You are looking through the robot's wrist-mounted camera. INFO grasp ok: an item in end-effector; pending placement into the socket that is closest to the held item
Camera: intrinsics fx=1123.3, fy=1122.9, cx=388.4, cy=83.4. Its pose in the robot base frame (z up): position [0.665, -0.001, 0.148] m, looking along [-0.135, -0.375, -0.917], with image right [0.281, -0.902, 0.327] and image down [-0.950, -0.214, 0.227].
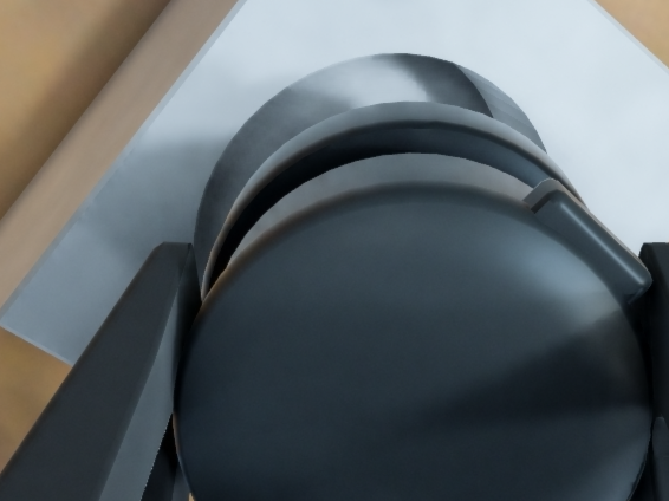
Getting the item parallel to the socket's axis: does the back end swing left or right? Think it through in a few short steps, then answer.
Leading end at x=407, y=282
30 mm back along its center line: x=428, y=405
If it were straight, that would be at x=520, y=410
The difference has a component of 87.9 px left
At about 10.33 px/mm, that's 87.9 / 10.33 = 8.5 mm
Its back end leans asin(8.5 / 30) = 16° that way, so its leading end points right
Answer: Right
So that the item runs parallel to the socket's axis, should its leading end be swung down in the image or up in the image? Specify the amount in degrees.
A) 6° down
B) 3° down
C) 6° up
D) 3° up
D
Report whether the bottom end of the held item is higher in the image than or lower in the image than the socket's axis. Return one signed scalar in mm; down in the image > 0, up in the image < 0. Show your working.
Leading end at x=407, y=282, socket at x=385, y=235
Gap along the axis ≈ 6.4 mm
Pushed straight in, it lands at x=389, y=262
Its miss has a component of 26.9 px down in the image
Scale that way ≈ 7.74 px/mm
Offset = 26.9 / 7.74 = 3.5 mm
Answer: 3.5
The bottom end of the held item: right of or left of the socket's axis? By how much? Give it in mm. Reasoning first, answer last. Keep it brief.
Leading end at x=407, y=282, socket at x=385, y=235
Gap along the axis ≈ 6.4 mm
Pushed straight in, it lands at x=389, y=262
Its miss has a component of 4.6 px right
Scale that way ≈ 7.9 px/mm
Offset = 4.6 / 7.9 = 0.6 mm
Answer: 0.6 mm right
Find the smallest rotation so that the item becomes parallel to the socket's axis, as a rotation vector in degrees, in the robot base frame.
[17, 2, 0]
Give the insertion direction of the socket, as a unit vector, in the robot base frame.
[0.00, 0.00, -1.00]
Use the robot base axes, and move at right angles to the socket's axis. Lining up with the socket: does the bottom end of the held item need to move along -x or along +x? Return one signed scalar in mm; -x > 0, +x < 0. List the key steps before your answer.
Move right ≈ -0.6 mm, along [0.30, -0.95, 0.00]
Move down in the image ≈ -3.5 mm, along [-0.95, -0.30, 0.00]
x: -0.6 × 0.3 + -3.5 × -0.95 = 3.1 mm
Answer: -3.1
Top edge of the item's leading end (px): x=408, y=94
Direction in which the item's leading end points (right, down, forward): [-0.05, -0.19, 0.98]
